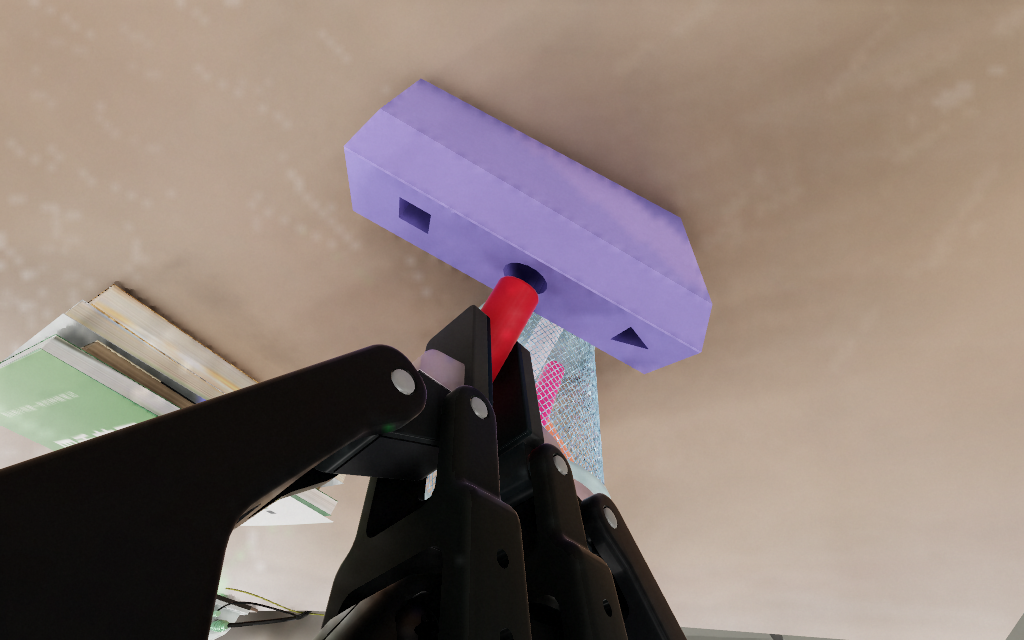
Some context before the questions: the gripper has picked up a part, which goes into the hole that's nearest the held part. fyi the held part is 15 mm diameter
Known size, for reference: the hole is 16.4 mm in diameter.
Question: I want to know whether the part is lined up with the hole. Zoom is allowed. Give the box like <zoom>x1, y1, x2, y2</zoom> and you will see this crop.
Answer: <zoom>470, 210, 610, 350</zoom>
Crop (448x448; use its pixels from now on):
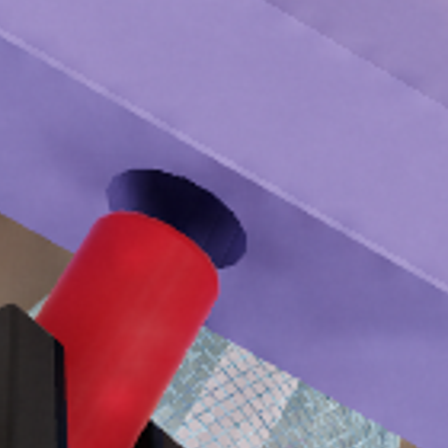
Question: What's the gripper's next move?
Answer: Tilt the part's tail end 3 degrees right and 5 degrees towards the camera, pivoting on its leading end. Move the part 2 mm away from the camera. Then guide it straight in.
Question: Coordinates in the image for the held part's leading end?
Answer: (161, 251)
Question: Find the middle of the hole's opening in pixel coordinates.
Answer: (175, 221)
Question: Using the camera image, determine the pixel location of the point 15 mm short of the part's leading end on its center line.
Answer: (91, 367)
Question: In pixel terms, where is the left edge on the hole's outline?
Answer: (106, 185)
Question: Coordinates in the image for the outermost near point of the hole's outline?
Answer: (195, 182)
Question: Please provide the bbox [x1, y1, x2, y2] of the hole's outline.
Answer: [106, 168, 246, 269]
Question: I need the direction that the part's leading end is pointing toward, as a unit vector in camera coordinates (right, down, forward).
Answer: [0.47, -0.81, 0.35]
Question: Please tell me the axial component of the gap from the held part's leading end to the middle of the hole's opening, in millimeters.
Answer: 6 mm
